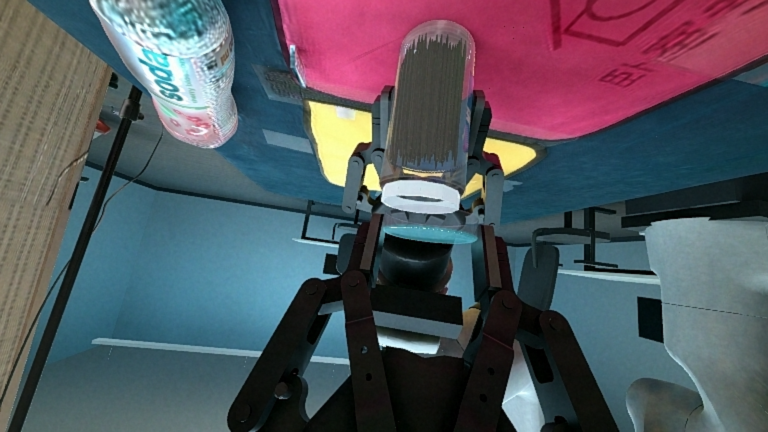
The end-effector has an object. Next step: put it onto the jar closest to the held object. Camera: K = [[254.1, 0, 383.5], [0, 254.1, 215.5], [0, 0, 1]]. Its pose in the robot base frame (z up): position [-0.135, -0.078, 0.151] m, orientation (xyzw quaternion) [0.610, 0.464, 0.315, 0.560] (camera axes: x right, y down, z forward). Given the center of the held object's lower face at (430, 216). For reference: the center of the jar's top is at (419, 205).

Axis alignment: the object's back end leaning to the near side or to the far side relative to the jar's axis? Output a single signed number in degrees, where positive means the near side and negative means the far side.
1
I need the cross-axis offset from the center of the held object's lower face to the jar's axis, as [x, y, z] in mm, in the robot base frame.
[2.6, -8.4, 0.0]
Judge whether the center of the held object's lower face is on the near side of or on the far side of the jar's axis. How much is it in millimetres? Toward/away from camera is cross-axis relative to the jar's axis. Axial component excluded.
Hard to tell from this view: somewhere between 8.0 mm to the near side and 4.0 mm to the far side. A closer look or another angle would help.
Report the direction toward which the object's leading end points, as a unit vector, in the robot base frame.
[0.02, -0.02, -1.00]
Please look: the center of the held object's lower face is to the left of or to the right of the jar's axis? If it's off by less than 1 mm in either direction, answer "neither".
Right
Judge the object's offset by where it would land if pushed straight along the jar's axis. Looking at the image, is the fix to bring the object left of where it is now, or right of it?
The fix is to bring it left.
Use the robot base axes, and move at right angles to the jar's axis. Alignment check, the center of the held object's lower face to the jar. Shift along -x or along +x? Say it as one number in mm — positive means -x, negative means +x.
-2.6
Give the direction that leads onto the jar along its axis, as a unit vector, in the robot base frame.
[0.00, 0.00, -1.00]
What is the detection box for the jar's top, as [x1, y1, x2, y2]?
[381, 194, 458, 214]
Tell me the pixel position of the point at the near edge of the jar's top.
(419, 195)
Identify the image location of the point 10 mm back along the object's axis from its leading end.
(428, 233)
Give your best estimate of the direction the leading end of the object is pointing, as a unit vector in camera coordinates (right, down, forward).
[0.13, -0.97, 0.20]
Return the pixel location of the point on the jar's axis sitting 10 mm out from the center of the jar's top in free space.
(417, 221)
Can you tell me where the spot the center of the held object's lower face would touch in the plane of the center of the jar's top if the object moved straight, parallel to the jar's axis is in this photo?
(431, 205)
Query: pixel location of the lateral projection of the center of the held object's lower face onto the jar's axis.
(417, 216)
